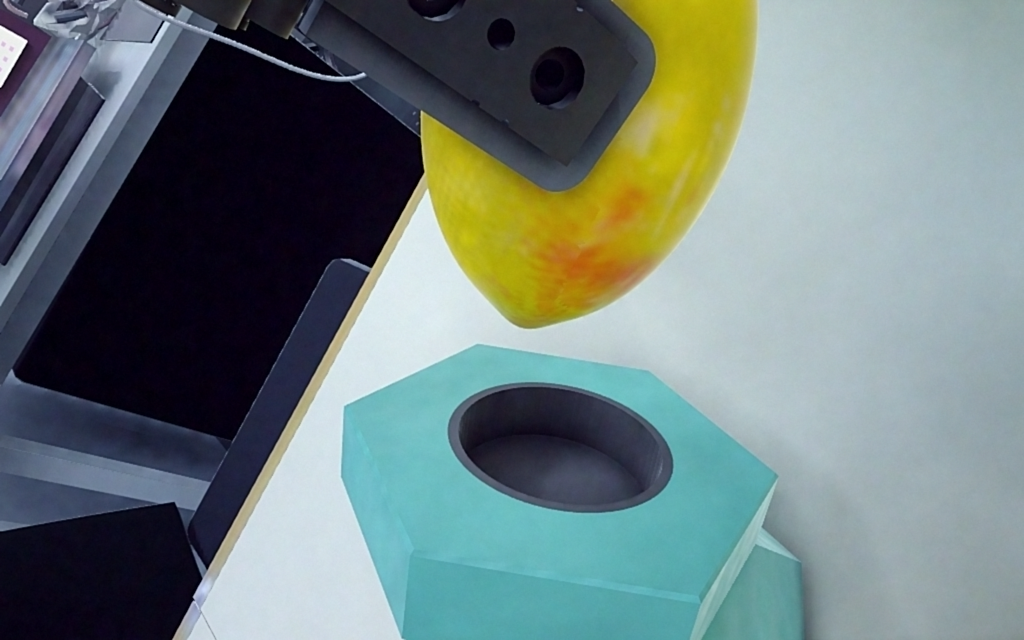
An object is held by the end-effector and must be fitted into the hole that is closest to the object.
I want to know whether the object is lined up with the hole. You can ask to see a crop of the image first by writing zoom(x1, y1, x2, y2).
zoom(220, 130, 690, 600)
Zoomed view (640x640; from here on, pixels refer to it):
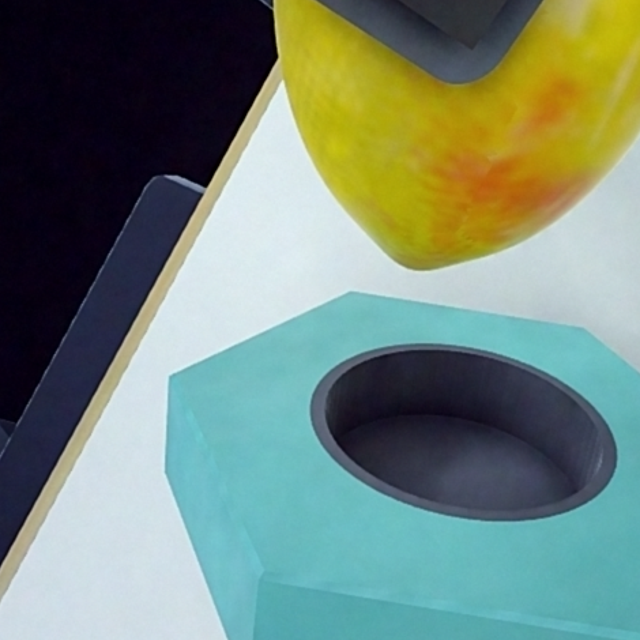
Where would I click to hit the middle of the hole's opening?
[463, 419]
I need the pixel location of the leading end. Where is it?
[412, 267]
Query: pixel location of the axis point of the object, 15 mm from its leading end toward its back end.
[439, 162]
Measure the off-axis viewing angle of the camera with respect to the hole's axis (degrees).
58
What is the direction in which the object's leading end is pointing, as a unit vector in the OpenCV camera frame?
[-0.23, 0.89, 0.39]
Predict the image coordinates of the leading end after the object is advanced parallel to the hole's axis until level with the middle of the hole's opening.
[397, 362]
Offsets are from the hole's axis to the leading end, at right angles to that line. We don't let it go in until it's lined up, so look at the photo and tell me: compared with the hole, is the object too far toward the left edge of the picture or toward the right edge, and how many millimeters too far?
Toward the left edge, 9.9 mm
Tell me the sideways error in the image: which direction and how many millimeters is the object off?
Left, 9.9 mm
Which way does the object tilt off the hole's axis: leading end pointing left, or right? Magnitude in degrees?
6° left
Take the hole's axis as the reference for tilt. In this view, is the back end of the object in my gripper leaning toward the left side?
No
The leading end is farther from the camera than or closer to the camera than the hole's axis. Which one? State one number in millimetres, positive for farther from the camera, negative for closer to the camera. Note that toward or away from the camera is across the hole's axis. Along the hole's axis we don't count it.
11.4
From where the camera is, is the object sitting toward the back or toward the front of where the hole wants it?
back
